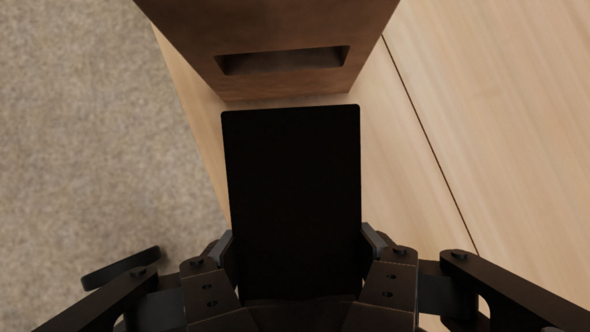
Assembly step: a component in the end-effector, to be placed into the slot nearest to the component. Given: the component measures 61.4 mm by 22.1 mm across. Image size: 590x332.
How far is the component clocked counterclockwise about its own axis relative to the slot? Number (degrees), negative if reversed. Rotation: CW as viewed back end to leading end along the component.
0
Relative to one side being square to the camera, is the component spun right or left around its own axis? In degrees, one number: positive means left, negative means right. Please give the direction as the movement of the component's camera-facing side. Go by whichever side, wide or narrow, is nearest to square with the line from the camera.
0
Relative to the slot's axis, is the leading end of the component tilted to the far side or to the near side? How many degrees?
14° to the near side
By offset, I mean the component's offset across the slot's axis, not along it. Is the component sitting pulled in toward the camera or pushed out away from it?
Pulled in toward the camera, 4.7 mm.
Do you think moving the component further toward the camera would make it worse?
Yes
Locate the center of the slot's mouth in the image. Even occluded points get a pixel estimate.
[282, 61]
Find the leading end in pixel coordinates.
[290, 108]
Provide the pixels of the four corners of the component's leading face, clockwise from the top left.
[219, 111], [360, 103], [350, 105], [230, 112]
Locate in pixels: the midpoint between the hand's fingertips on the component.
[298, 245]
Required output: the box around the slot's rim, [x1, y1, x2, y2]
[212, 44, 351, 76]
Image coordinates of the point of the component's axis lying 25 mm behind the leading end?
[293, 160]
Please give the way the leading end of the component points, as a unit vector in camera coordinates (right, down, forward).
[-0.05, -0.98, -0.17]
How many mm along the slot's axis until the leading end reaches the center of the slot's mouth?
24.7 mm
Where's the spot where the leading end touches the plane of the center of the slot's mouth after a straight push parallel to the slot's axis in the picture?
[286, 57]
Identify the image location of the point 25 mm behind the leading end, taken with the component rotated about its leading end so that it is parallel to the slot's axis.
[294, 160]
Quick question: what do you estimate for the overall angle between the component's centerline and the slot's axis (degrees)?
14
